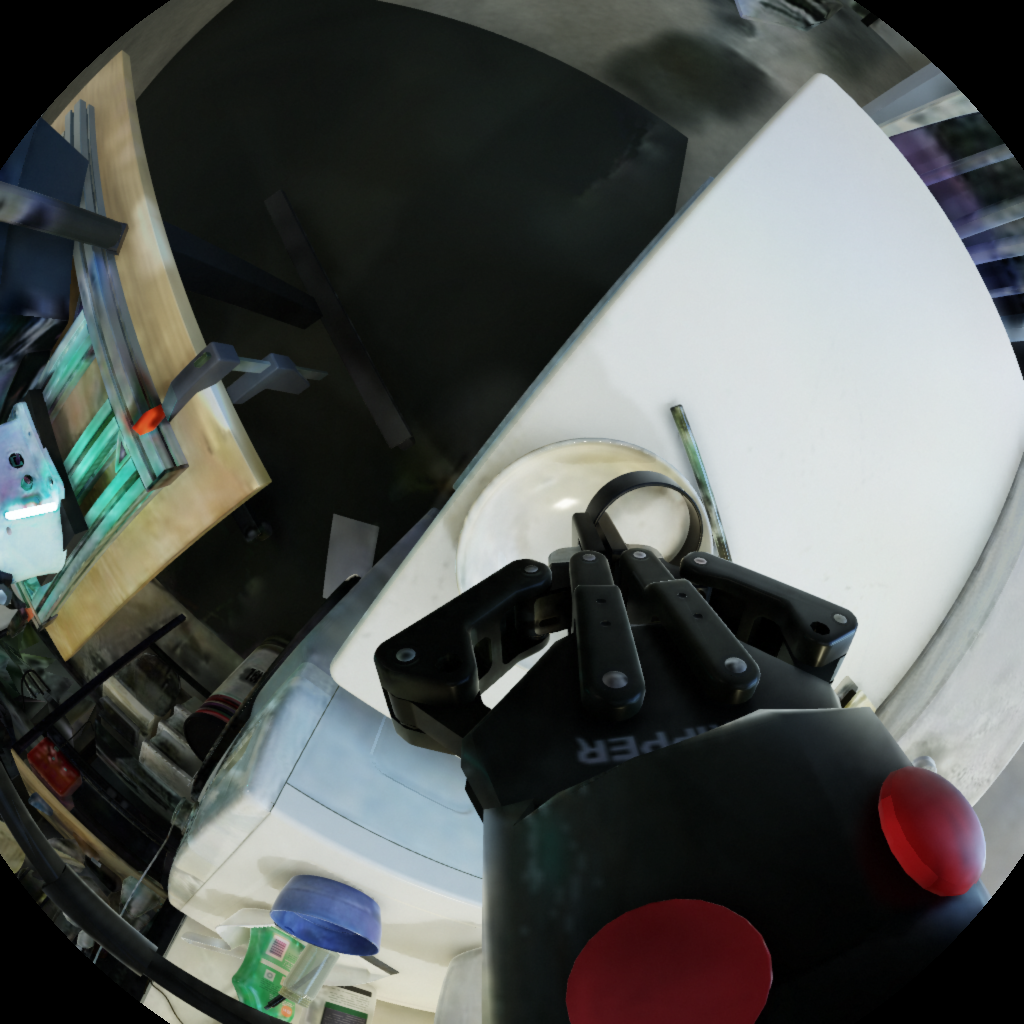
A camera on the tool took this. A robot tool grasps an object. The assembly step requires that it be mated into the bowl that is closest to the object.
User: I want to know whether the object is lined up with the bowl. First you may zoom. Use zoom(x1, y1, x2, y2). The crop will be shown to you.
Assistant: zoom(360, 160, 970, 770)
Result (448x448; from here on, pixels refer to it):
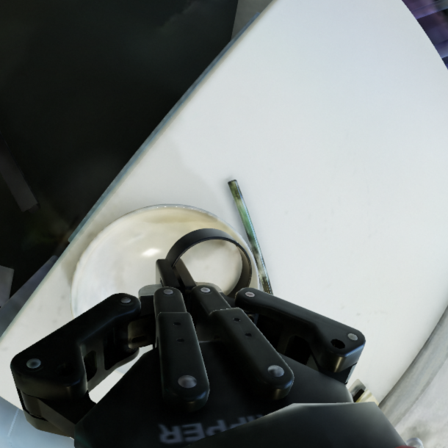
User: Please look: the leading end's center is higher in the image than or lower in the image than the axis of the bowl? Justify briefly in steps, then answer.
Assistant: Leading end at (203, 268), bowl at (167, 304)
Gap along the axis ≈ 33.5 mm
Pushed straight in, it lands at (189, 255)
Its miss has a component of 48.2 px up in the image
Scale that way ≈ 1.37 px/mm
Offset = 48.2 / 1.37 = 35.2 mm
So: Higher
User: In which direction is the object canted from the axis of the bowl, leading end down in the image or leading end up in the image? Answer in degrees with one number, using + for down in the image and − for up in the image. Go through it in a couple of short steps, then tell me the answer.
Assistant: Leading end at (203, 268)
10 mm back along its center line: (209, 276)
If it were straight, that would be at (208, 273)
The difference has a component of 3.1 px down in the image
At about 1.73 px/mm, that's 3.1 / 1.73 = 1.8 mm
Its rear end leans asin(1.8 / 10) = 10° that way, so its leading end points up in the image
So: -10
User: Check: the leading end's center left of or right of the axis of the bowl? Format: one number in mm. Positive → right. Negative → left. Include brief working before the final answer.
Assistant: Leading end at (203, 268), bowl at (167, 304)
Gap along the axis ≈ 33.5 mm
Pushed straight in, it lands at (189, 255)
Its miss has a component of 18.7 px right
Scale that way ≈ 1.39 px/mm
Offset = 18.7 / 1.39 = 13.5 mm
So: 13.5
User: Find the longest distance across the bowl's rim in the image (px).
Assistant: 182 px
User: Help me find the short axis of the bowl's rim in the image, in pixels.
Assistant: 168 px
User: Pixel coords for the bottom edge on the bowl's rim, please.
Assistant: (161, 381)
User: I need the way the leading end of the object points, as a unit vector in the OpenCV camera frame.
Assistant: [-0.05, -0.40, 0.91]
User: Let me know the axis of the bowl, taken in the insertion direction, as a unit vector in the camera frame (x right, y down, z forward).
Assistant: [-0.01, -0.23, 0.97]
